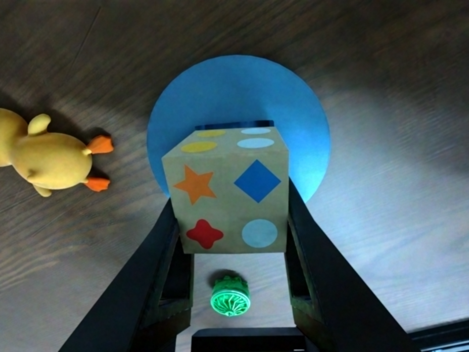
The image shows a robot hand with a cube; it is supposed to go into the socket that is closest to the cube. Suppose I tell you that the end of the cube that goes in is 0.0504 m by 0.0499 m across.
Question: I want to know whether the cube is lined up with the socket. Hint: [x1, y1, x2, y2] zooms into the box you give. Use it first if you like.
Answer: [160, 100, 310, 250]
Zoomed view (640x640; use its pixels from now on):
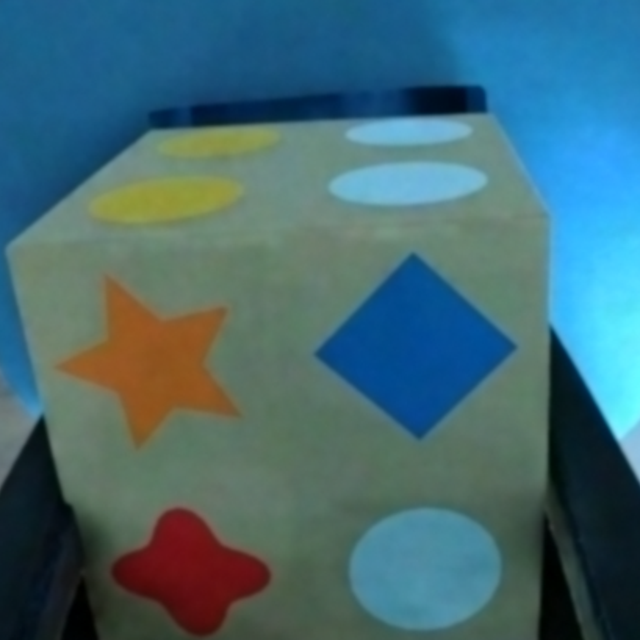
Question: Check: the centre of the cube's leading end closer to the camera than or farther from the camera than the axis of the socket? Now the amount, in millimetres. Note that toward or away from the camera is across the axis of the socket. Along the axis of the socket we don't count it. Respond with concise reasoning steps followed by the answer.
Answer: Leading end at (327, 282), socket at (327, 256)
Gap along the axis ≈ 7.7 mm
Pushed straight in, it lands at (329, 262)
Its miss has a component of 5.4 px farther from the camera
Scale that way ≈ 5.81 px/mm
Offset = 5.4 / 5.81 = 0.9 mm
=> 0.9 mm farther
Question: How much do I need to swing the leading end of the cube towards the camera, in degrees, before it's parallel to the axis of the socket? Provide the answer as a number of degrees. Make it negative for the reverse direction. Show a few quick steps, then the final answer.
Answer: If it were straight, the cube would be seen about 24° from end-on
It's seen about 22° from end-on
Its tail end leans 24 - 22 = 2° closer to the camera, so its leading end points farther from the camera
=> 2
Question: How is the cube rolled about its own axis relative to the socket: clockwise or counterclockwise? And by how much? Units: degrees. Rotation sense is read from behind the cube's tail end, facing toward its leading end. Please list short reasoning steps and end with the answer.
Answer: Across its leading end, its midline runs from (170, 287) to (489, 277)
Matched to the socket, that would run from (170, 289) to (489, 274)
So it's rolled about 1° clockwise
=> 1 degree clockwise
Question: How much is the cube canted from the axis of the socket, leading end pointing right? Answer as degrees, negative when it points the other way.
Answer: 1
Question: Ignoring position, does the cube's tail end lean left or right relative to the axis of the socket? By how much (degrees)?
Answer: 1 degree left
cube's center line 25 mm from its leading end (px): (315, 356)
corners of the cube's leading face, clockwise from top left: (148, 126), (493, 110), (486, 419), (189, 424)
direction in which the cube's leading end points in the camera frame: [0.07, -0.42, 0.91]
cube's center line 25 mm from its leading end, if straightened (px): (319, 364)
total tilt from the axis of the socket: 3 degrees
